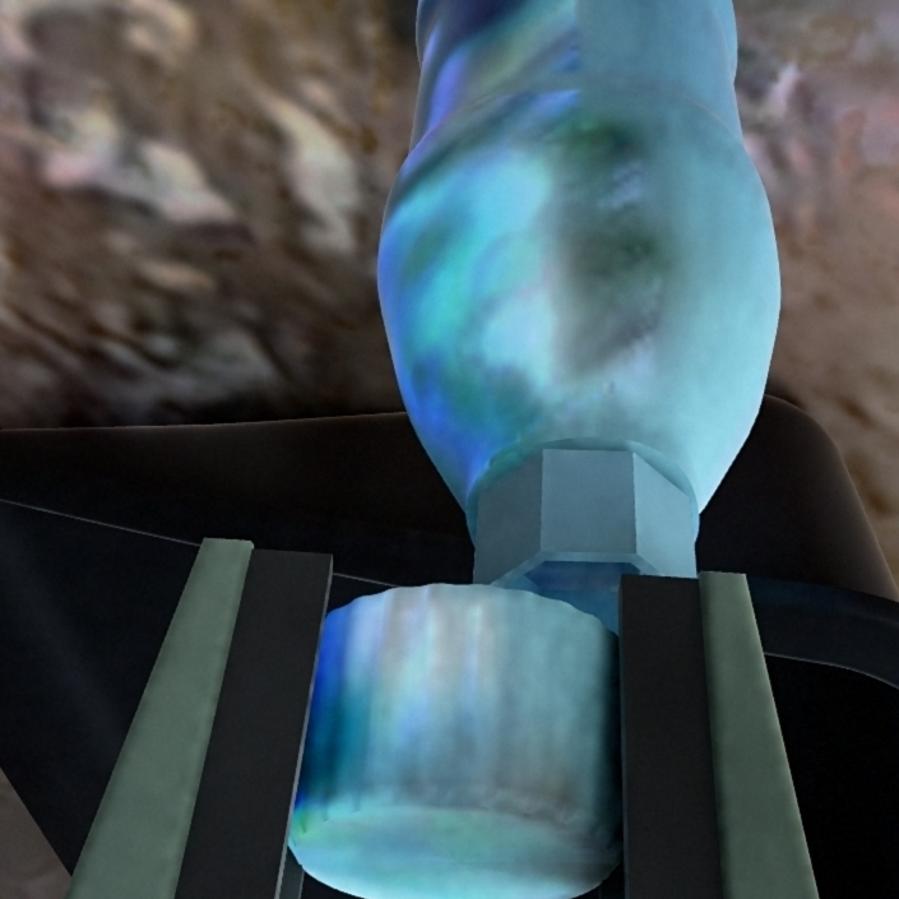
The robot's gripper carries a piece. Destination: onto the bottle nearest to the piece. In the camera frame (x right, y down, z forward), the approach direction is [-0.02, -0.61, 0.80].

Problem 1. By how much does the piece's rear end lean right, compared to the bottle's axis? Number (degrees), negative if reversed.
-1
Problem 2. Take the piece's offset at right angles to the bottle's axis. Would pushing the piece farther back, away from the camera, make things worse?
No
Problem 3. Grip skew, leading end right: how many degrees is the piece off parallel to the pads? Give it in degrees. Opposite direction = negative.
0
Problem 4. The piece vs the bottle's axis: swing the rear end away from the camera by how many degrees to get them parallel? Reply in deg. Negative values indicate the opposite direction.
-15
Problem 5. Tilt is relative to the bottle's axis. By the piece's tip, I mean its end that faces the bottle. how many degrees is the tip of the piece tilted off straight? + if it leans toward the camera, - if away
+15°
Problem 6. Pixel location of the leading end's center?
(468, 659)
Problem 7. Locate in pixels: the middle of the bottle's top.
(583, 630)
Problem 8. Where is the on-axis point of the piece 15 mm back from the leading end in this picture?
(457, 810)
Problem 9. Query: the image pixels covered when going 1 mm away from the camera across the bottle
6.1
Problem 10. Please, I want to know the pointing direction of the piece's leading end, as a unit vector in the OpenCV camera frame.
[0.01, -0.79, 0.62]
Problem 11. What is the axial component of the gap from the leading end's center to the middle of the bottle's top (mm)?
15.3 mm
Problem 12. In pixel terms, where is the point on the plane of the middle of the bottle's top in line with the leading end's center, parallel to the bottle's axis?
(477, 545)
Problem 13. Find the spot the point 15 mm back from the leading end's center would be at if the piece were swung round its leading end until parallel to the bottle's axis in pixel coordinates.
(459, 789)
